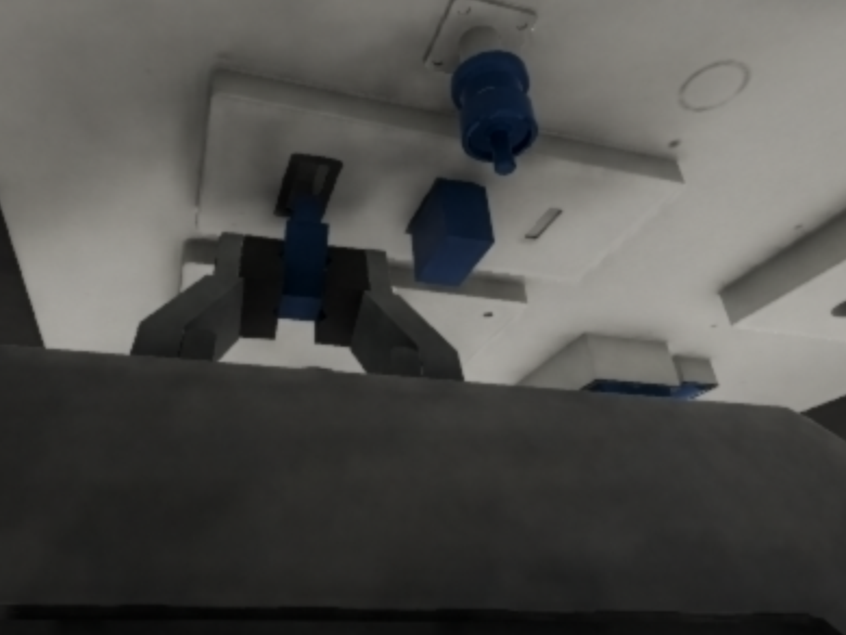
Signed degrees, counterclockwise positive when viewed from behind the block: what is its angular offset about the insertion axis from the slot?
+5.4
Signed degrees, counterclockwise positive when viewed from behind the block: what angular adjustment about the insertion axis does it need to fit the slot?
-5.4
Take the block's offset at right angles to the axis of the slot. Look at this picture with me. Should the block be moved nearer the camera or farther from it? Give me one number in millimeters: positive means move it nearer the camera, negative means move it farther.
+7 mm
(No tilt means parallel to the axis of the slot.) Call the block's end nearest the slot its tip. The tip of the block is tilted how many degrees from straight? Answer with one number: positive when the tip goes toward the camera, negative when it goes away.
-4.7°
